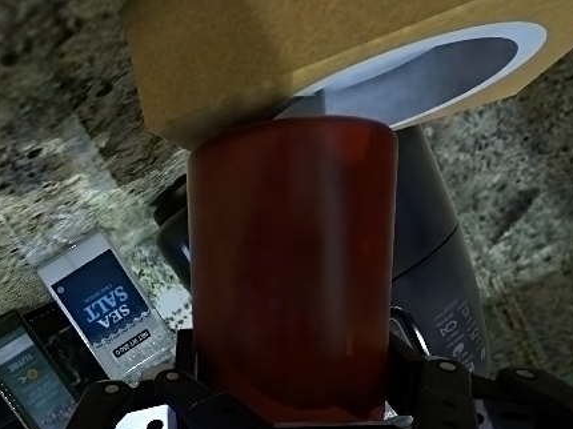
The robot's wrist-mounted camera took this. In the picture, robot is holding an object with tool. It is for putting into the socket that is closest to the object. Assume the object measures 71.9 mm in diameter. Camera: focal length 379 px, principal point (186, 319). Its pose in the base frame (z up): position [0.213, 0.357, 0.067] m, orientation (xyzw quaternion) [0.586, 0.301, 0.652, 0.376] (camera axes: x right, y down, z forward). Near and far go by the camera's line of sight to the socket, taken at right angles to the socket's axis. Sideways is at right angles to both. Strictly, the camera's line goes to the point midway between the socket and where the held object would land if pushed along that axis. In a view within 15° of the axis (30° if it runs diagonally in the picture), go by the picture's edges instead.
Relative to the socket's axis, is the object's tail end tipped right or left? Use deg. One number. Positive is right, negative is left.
-9

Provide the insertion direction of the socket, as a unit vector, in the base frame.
[0.00, 0.35, -0.94]

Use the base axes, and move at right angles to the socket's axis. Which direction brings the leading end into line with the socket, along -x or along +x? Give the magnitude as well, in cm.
0.48 cm -x

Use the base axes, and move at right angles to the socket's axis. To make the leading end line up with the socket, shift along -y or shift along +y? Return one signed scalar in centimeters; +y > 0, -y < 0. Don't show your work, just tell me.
2.80

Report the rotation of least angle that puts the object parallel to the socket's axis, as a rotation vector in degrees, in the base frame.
[-9, -2, -1]
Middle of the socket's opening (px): (370, 107)
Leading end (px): (285, 146)
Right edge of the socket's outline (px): (509, 62)
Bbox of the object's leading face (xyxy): [190, 111, 392, 168]
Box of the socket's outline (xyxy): [260, 37, 517, 148]
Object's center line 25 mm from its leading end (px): (284, 218)
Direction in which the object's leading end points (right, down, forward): [-0.04, -0.98, -0.17]
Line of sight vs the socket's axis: 76°
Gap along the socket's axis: 0.57 cm
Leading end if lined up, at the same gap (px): (373, 124)
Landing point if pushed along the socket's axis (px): (282, 130)
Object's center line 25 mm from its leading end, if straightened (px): (296, 216)
